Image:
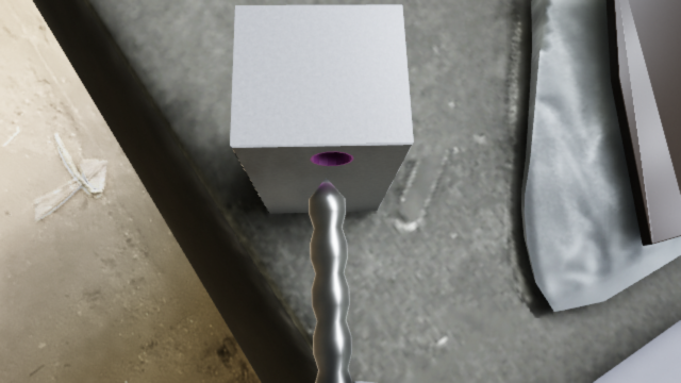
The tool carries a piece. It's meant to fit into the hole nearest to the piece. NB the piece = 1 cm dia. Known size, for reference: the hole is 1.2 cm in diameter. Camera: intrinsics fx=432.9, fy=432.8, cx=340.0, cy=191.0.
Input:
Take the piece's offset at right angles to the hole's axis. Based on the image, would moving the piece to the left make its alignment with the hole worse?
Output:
Yes
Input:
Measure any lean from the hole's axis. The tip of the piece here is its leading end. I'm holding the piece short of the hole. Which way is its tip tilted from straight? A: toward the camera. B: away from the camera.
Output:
A
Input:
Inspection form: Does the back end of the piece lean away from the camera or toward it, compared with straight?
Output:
The back end leans 5° away from the camera.
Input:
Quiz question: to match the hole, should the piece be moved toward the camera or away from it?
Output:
Away from it
